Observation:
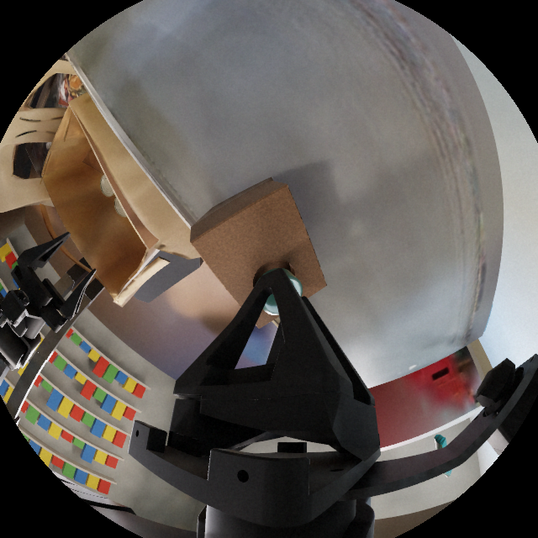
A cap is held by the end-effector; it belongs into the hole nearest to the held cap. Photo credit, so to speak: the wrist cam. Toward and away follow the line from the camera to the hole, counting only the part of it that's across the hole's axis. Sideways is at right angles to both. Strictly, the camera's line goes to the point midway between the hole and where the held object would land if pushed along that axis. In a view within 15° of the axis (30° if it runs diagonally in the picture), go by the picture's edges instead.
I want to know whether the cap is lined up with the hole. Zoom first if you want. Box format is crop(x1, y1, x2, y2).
crop(230, 230, 330, 330)
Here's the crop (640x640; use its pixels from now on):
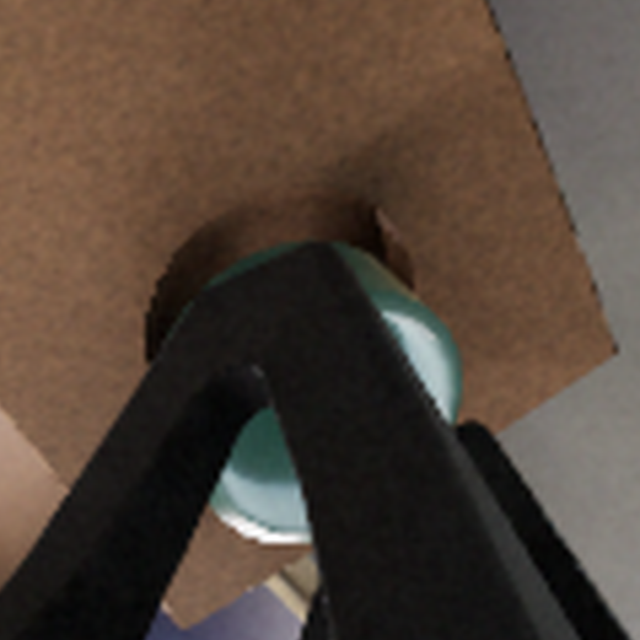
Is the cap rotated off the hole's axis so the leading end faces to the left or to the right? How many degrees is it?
4 deg left
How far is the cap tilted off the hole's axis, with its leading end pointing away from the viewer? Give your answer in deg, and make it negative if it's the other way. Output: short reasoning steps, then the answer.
Leading end at (287, 366)
10 mm back along its center line: (329, 417)
If it were straight, that would be at (325, 422)
The difference has a component of 1.2 px toward the viewer
At about 7.76 px/mm, that's 1.2 / 7.76 = 0.2 mm
Its tail end leans asin(0.2 / 10) = 1° that way, so its leading end points away from the viewer
Answer: 1
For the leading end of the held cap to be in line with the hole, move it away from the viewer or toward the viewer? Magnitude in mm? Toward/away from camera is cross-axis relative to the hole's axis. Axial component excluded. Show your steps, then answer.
Leading end at (287, 366), hole at (283, 318)
Gap along the axis ≈ 4.9 mm
Pushed straight in, it lands at (270, 341)
Its miss has a component of 12.0 px away from the viewer
Scale that way ≈ 7.63 px/mm
Offset = 12.0 / 7.63 = 1.6 mm
Answer: 1.6 mm toward
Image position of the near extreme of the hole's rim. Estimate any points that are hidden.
(214, 217)
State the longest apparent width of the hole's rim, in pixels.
288
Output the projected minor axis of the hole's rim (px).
228
